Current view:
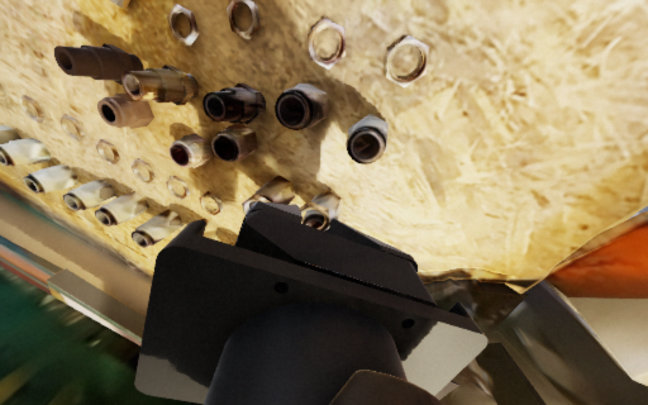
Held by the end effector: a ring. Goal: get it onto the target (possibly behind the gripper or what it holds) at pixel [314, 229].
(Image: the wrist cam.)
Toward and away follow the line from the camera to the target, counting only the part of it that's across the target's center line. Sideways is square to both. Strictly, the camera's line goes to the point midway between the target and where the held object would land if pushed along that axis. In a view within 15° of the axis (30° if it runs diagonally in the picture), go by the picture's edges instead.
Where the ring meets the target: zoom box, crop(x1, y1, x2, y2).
crop(250, 140, 380, 270)
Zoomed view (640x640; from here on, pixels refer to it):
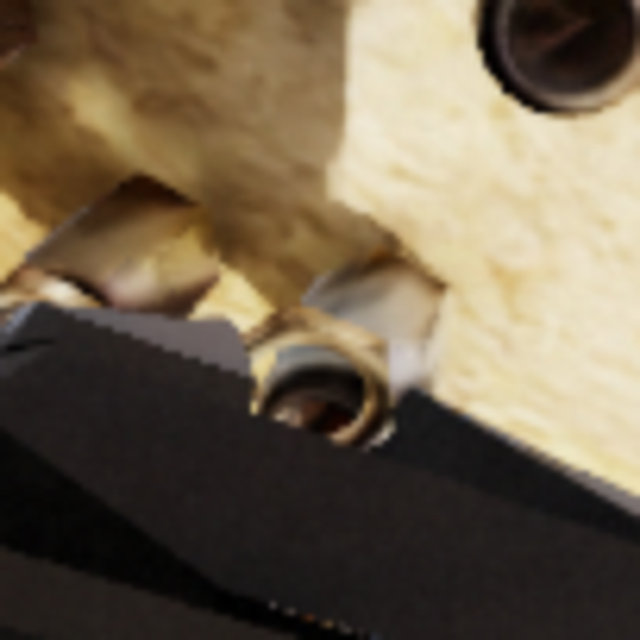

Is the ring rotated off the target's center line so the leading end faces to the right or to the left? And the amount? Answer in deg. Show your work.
Leading end at (304, 387)
10 mm back along its center line: (302, 425)
If it were straight, that would be at (282, 423)
The difference has a component of 17.9 px to the right
At about 7.1 px/mm, that's 17.9 / 7.1 = 2.5 mm
Its back end leans asin(2.5 / 10) = 14° that way, so its leading end points to the left
So: left, 14°

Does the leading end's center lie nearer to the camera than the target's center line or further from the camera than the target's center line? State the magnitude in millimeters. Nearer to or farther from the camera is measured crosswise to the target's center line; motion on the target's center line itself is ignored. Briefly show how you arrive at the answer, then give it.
Leading end at (304, 387), target at (317, 442)
Gap along the axis ≈ 3.8 mm
Pushed straight on, it lands at (312, 374)
Its miss has a component of 55.9 px nearer to the camera
Scale that way ≈ 5.24 px/mm
Offset = 55.9 / 5.24 = 10.7 mm
So: nearer, 10.7 mm
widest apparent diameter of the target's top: 136 px
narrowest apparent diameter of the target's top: 107 px
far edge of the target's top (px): (290, 487)
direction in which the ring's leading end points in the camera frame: [-0.01, -0.47, 0.88]
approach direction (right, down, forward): [0.26, -0.44, 0.86]
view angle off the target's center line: 38°
